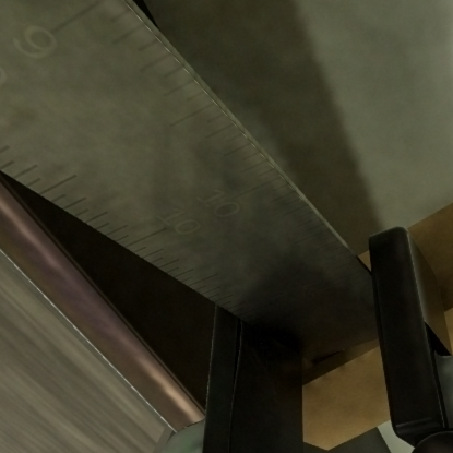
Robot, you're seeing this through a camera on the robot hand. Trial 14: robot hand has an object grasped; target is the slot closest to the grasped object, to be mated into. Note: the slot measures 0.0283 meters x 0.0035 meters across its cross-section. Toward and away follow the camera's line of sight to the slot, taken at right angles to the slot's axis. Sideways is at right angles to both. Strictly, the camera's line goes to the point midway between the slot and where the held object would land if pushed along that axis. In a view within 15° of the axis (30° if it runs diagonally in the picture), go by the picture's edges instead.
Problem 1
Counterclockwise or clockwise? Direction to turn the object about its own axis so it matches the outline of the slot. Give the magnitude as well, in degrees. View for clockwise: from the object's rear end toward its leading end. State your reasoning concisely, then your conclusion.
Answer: Across its leading end, its midline runs from [308, 358] to [416, 324]
Matched to the slot, that would run from [310, 368] to [413, 314]
So it's rolled about 11° clockwise
=> 11 degrees counterclockwise
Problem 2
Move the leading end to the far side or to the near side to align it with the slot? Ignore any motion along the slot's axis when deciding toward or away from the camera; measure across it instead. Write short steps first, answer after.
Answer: Leading end at [360, 342], slot at [358, 334]
Gap along the axis ≈ 1.1 mm
Pushed straight in, it lands at [363, 343]
Its miss has a component of 9.4 px to the near side
Scale that way ≈ 3.79 px/mm
Offset = 9.4 / 3.79 = 2.5 mm
=> Far side
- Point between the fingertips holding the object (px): [329, 278]
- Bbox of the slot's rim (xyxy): [303, 299, 416, 369]
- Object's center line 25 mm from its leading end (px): [301, 294]
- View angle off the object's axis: 32 degrees
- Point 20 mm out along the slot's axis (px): [312, 297]
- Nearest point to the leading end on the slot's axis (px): [356, 333]
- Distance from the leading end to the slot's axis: 2.6 mm
